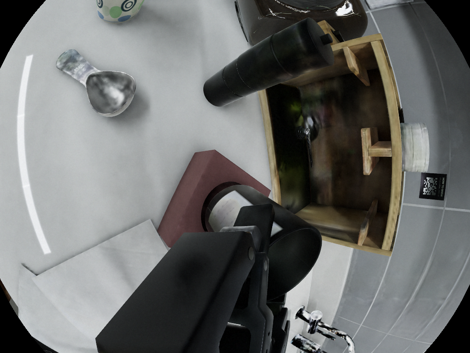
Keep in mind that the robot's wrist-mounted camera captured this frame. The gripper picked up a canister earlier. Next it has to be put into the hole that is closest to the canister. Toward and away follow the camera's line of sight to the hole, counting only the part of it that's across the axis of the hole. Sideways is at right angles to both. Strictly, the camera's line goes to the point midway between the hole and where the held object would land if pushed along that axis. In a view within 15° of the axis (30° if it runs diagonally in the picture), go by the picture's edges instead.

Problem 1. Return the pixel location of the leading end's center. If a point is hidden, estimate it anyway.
[235, 214]
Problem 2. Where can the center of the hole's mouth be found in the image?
[229, 212]
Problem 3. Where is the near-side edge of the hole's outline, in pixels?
[203, 203]
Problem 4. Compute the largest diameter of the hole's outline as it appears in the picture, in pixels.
62 px
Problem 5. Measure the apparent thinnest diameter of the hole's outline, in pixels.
49 px
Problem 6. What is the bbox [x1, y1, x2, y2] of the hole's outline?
[201, 181, 252, 242]
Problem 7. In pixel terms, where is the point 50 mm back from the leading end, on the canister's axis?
[261, 242]
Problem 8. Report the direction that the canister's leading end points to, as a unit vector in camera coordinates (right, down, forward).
[-0.40, -0.27, 0.88]
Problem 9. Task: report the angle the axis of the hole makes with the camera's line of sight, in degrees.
38°
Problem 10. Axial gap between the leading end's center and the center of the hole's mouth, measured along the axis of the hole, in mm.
10 mm
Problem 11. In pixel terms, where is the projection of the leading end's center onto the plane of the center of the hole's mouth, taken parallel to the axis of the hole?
[229, 211]
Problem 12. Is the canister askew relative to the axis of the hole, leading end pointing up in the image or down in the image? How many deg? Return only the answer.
up, 16°
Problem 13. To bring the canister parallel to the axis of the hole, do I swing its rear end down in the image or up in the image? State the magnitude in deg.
up, 16°
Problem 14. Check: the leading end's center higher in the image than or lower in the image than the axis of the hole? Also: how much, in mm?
higher, 1 mm
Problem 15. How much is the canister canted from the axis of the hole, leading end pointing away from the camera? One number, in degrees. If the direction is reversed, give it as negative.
+6
